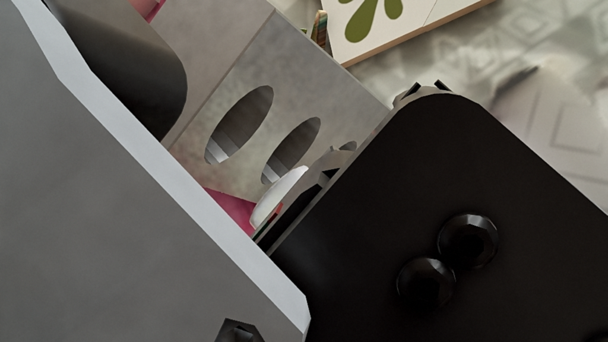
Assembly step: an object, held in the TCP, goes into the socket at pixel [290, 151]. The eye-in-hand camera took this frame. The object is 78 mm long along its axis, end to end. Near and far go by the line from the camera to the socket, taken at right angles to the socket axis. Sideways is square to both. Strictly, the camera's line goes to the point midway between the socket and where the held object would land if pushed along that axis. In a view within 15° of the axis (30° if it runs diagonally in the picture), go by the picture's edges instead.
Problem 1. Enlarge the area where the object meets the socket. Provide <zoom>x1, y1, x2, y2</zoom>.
<zoom>140, 60, 390, 310</zoom>
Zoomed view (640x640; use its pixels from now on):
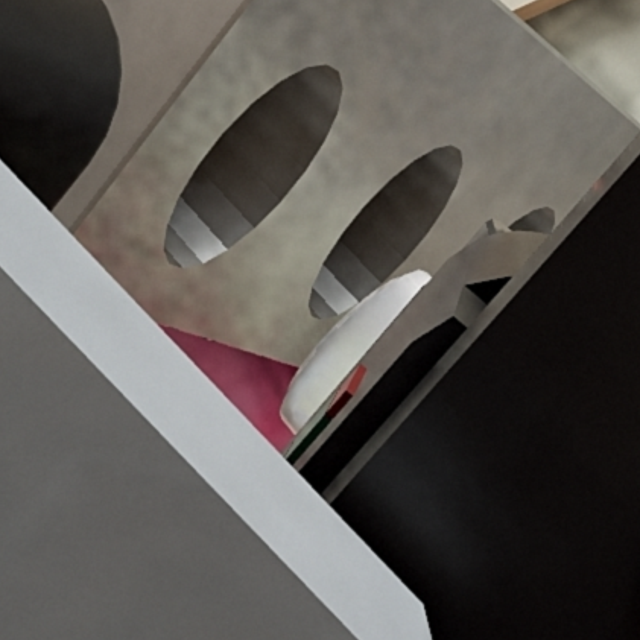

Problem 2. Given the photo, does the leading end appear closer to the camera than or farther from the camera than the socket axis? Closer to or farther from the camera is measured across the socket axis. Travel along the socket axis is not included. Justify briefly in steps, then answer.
Leading end at (346, 338), socket at (385, 234)
Gap along the axis ≈ 3.3 mm
Pushed straight in, it lands at (330, 321)
Its miss has a component of 25.2 px farther from the camera
Scale that way ≈ 4.55 px/mm
Offset = 25.2 / 4.55 = 5.5 mm
=> farther

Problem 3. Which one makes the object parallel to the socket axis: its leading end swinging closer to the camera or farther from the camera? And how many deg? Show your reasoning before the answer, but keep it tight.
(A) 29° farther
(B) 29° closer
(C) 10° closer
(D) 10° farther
If it were straight, the object would be seen about 58° from end-on
It's seen about 68° from end-on
Its back end leans 68 - 58 = 10° farther from the camera, so its leading end points closer to the camera
=> D

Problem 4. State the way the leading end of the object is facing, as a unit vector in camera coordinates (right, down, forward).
[-0.63, -0.68, 0.37]
